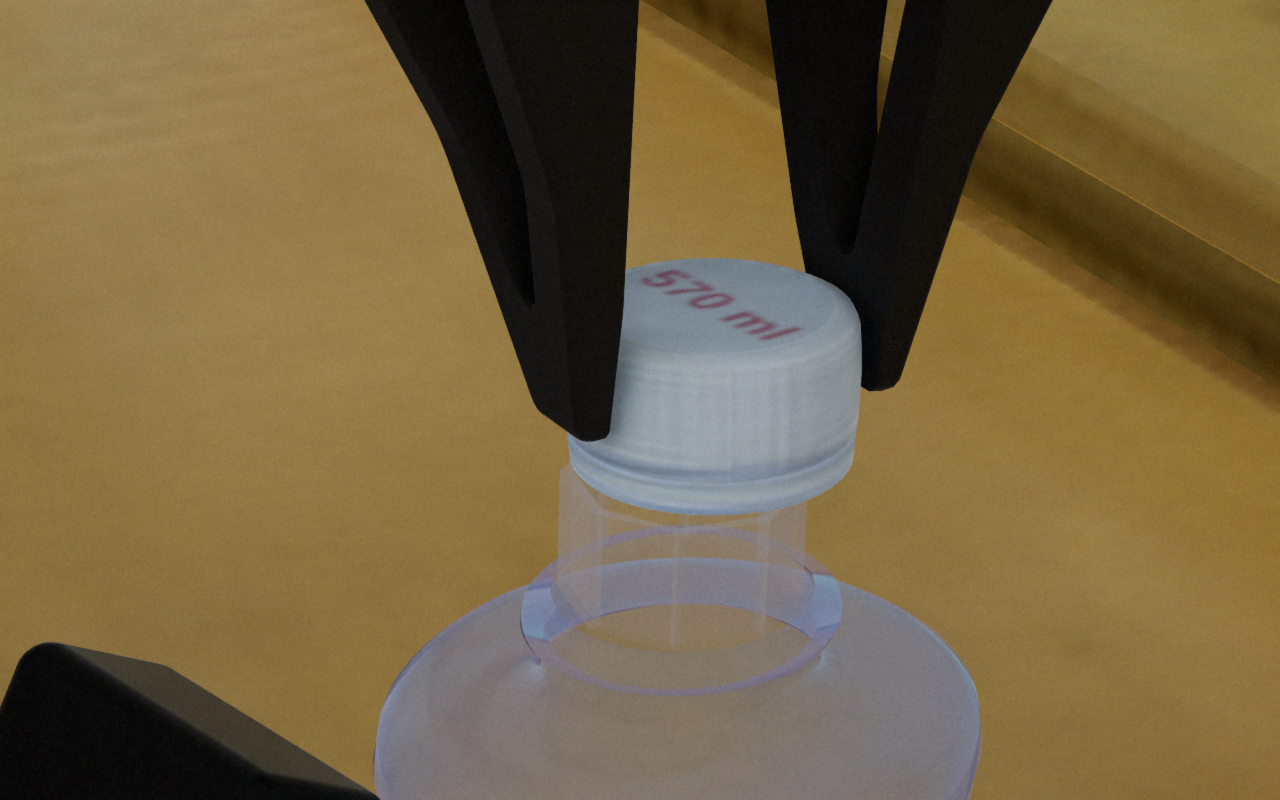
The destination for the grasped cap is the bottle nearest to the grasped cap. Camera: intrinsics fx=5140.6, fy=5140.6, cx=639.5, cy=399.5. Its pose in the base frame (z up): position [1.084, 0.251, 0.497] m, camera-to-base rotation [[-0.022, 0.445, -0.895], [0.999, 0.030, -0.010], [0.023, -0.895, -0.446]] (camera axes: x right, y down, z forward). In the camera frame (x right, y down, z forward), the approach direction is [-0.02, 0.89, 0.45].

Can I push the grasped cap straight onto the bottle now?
Not yet. Swing the grasped cap's back end 4° towards the camera, pivoting on its lower end. Shift the grasped cap 3.0 mm left. Then push it straight on.

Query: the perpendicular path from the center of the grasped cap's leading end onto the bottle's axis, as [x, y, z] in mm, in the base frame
[0.5, -3.0, 0.0]

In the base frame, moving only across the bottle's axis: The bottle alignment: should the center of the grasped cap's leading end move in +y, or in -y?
-y

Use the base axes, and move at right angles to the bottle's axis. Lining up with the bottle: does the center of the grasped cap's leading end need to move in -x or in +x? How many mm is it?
0.5 mm +x

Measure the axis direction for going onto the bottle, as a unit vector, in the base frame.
[0.00, 0.00, -1.00]
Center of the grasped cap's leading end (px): [711, 458]
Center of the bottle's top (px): [684, 475]
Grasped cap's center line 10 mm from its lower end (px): [711, 376]
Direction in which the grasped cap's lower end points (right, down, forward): [0.00, 0.92, 0.39]
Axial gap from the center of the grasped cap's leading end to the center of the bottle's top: 1.9 mm
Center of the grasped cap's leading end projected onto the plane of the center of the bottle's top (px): [710, 474]
